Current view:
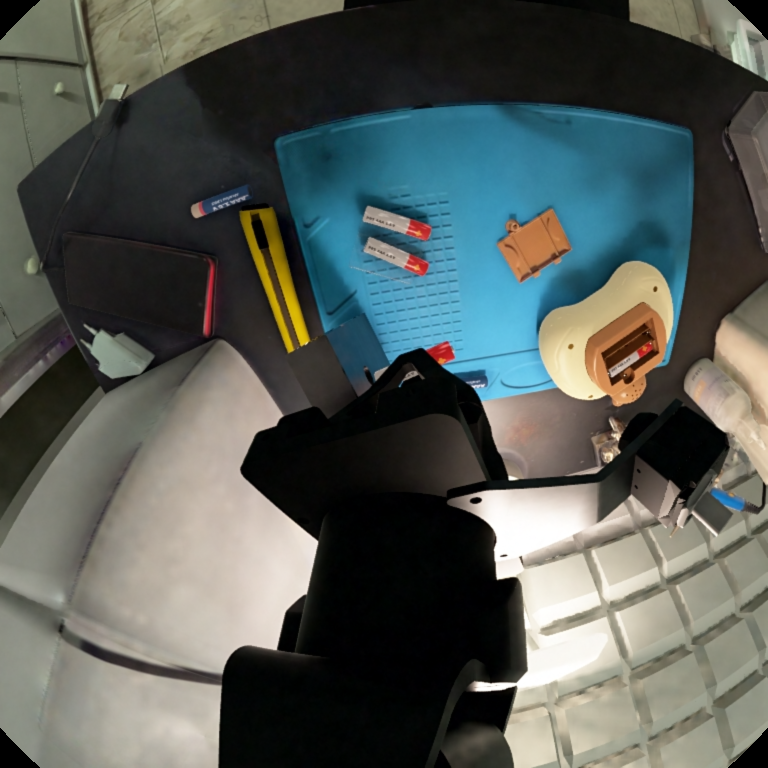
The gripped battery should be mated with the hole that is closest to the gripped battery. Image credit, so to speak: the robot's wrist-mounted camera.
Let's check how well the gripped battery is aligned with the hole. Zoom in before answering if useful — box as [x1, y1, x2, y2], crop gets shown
[340, 330, 440, 430]
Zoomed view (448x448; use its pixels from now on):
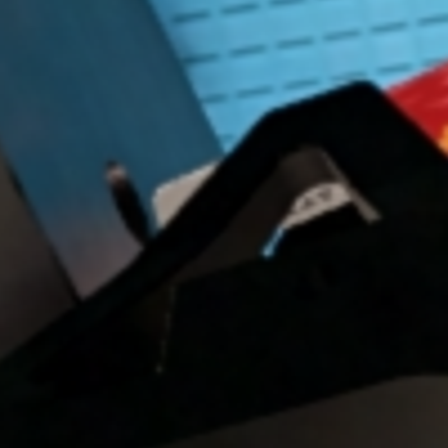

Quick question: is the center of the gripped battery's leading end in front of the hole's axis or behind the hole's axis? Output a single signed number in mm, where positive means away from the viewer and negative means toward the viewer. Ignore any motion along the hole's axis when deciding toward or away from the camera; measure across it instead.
1.5
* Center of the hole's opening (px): x=129, y=204
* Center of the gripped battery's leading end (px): x=171, y=229
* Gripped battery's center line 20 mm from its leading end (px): x=322, y=164
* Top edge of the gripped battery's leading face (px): x=153, y=190
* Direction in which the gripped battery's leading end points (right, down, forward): [-0.90, 0.39, 0.22]
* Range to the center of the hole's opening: 19.1 cm
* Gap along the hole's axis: 3.1 mm
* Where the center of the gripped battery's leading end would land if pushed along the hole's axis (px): x=148, y=239
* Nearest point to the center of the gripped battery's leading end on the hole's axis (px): x=151, y=194
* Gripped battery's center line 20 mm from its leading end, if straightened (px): x=321, y=163
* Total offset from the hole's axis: 5.1 mm
